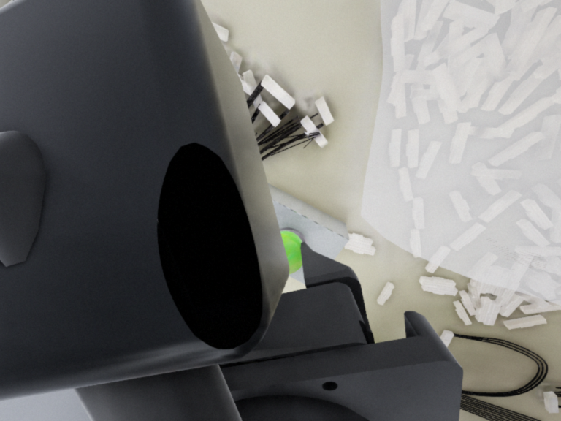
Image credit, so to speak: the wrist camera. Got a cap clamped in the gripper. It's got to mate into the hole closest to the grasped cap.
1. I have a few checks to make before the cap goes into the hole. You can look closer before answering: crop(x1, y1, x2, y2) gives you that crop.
crop(260, 190, 360, 290)
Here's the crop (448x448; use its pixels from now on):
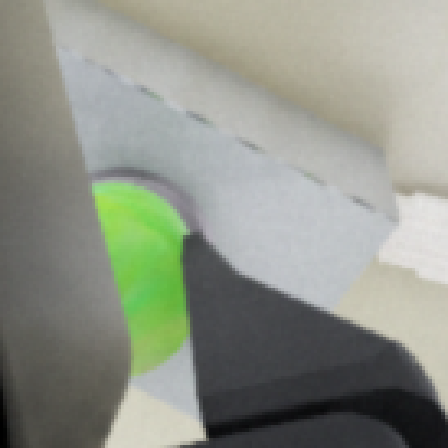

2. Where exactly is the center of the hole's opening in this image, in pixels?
[130, 242]

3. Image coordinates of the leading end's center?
[113, 255]

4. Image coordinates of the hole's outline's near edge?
[149, 180]

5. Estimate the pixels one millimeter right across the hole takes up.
4.8

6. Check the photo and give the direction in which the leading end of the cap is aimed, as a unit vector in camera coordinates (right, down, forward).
[0.07, -0.24, 0.97]

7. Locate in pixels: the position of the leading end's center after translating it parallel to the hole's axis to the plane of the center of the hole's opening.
[128, 210]

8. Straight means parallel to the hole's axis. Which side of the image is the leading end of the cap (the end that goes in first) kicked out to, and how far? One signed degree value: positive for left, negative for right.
5°

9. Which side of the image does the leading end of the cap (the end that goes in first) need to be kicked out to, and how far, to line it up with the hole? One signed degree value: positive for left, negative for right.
-5°

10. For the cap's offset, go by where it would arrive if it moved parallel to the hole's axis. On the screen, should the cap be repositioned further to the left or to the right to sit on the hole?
It should be repositioned further to the right.

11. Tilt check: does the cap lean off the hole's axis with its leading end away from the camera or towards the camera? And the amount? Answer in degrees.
10 degrees away

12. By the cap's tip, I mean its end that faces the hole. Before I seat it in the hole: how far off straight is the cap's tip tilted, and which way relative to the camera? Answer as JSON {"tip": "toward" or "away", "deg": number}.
{"tip": "away", "deg": 10}

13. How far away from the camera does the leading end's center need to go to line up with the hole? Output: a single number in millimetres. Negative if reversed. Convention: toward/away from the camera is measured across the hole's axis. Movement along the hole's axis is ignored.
7.4

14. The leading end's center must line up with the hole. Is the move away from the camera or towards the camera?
Away

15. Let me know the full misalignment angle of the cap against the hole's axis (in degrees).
11
